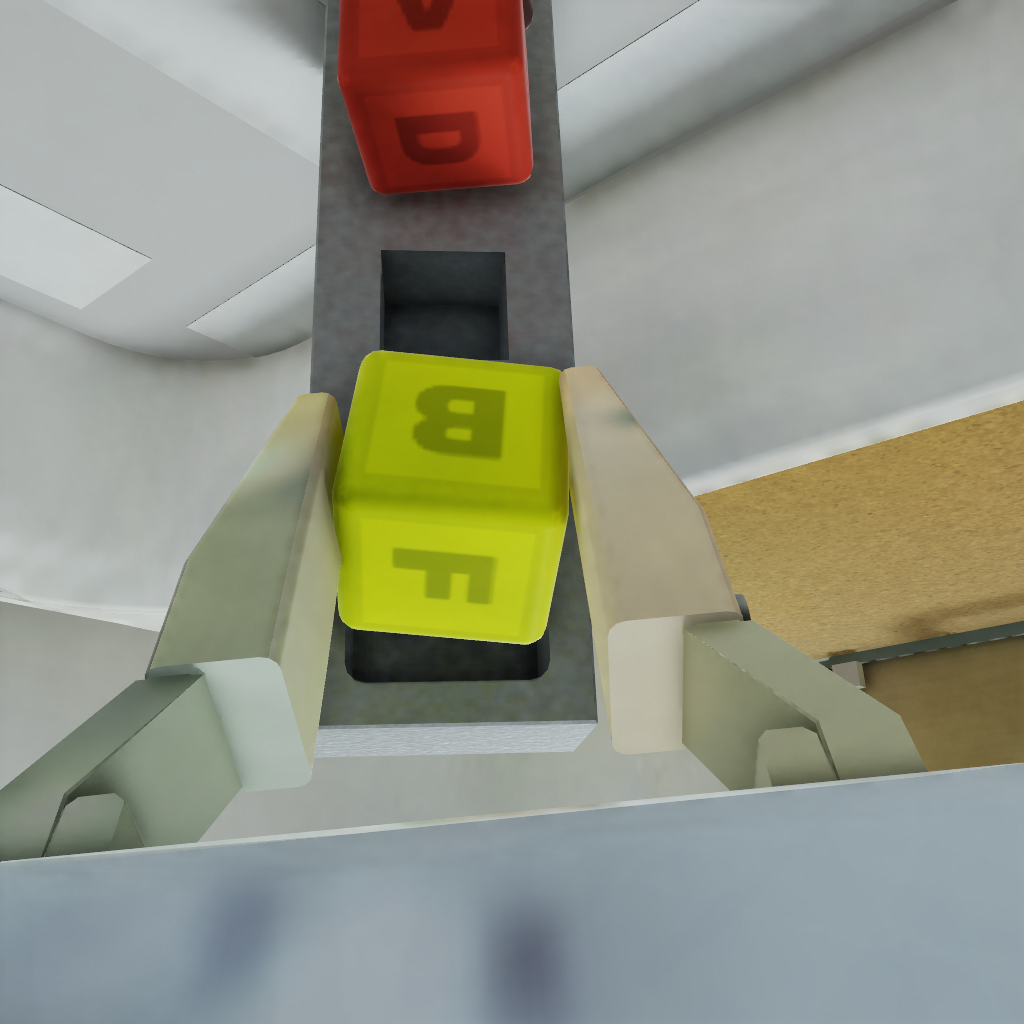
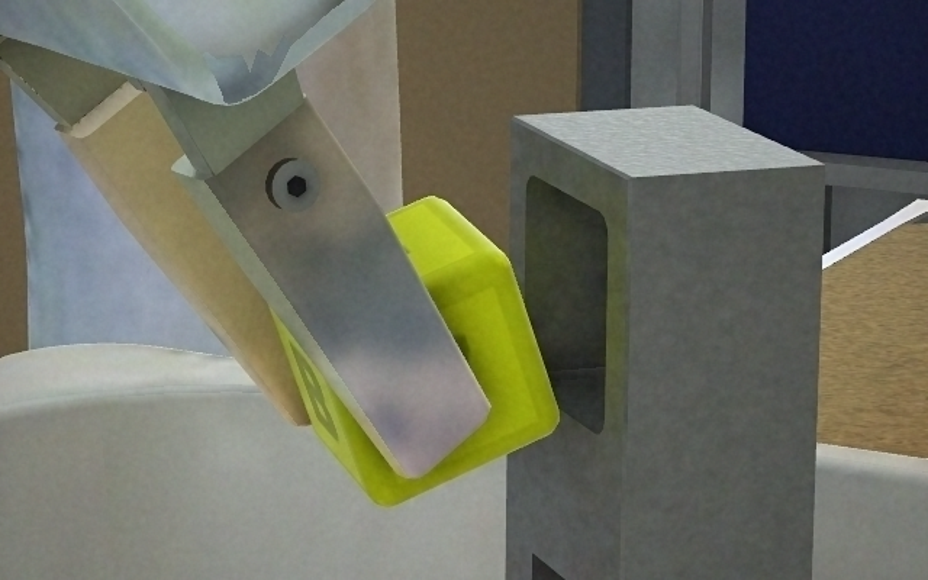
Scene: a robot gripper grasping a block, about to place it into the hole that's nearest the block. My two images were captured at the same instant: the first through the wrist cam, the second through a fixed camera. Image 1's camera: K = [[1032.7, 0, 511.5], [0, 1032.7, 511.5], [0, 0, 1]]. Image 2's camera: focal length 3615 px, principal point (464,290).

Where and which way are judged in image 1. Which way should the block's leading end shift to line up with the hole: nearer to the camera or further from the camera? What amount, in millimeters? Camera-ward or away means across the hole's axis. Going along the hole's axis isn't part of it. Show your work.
Image 1: leading end at (448,565), hole at (447,582)
Image 2: leading end at (504,306), hole at (564,302)
Let g be the gap along the axis, d the offset away from image 1's camera, and s the offset to the right in image 1
s ≈ 0.1 mm
In image 1 it looks 3.1 mm out along the axis: 0.3 g + 0.95 d = 3.1
In image 2 it looks 9.9 mm out along the axis: 0.93 g + 0.12 d + 0.34 s = 9.9
Solving: g = 10.6 mm, d = -0.1 mm
=> Further, 0.1 mm

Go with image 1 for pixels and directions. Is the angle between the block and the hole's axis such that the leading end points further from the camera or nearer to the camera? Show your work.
If it were straight, the block would be seen about 19° from end-on
It's seen about 39° from end-on
Its tail end leans 39 - 19 = 20° further from the camera, so its leading end points nearer to the camera
=> Nearer

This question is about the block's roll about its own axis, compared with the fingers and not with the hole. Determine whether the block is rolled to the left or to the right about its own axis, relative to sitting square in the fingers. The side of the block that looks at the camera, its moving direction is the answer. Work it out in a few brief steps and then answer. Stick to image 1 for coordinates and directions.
Across its leading end, its midline runs from (355,556) to (541,573)
Square in the fingers, that would run from (354,564) to (541,565)
So it's rolled about 6° to the left
=> Left

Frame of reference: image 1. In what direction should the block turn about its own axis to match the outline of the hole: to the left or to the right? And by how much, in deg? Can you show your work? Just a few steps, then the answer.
Across its leading end, its midline runs from (355,556) to (541,573)
Matched to the hole, that would run from (354,564) to (541,565)
So it's rolled about 6° to the left
=> Right, 6°
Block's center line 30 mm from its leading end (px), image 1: (457,442)
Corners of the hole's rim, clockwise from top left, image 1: (348,490), (542,490), (551,679), (344,683)
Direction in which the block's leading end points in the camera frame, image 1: [-0.09, 0.67, 0.74]
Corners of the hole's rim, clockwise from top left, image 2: (526,171), (608,216), (604,440), (523,383)
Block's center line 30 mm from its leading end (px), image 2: (339,381)
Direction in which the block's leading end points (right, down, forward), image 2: [0.89, -0.40, 0.20]
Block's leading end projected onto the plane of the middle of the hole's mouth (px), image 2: (564,302)
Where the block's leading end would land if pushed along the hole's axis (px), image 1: (447,583)

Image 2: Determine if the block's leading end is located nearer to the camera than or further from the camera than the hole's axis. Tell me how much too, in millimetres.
0.0 mm
